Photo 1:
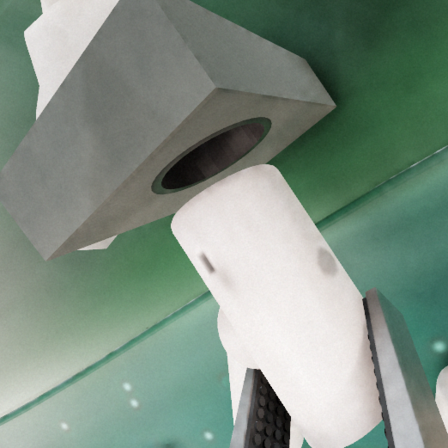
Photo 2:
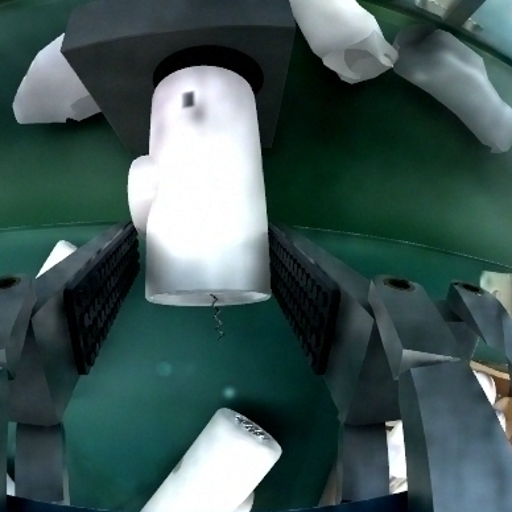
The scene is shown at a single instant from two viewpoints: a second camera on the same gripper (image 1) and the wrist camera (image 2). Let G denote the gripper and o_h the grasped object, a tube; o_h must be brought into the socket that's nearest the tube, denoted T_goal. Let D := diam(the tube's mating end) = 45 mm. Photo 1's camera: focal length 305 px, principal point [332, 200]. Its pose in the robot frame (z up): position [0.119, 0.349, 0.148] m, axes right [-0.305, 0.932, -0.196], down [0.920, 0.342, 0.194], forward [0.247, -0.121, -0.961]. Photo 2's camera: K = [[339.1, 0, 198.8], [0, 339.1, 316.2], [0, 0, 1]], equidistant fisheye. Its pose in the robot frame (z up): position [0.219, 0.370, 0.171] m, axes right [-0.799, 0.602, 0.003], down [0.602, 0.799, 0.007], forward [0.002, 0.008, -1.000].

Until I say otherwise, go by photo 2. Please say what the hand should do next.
Swing the tube's rear end 5° away from the viewer, pivoting on its leading end. Shift the tube 2 mm to the right and 7 mm away from the viewer. Then push it straight in.
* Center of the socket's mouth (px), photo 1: [216, 157]
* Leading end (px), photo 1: [224, 193]
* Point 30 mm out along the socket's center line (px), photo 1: [259, 217]
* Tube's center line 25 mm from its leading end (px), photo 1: [259, 247]
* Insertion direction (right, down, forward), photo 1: [-0.57, -0.82, -0.05]
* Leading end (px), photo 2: [203, 96]
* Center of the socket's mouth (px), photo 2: [208, 81]
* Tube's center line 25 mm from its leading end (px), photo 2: [204, 140]
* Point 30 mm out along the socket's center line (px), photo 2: [209, 131]
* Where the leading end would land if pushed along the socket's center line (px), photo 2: [202, 73]
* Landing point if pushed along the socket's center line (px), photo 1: [202, 162]
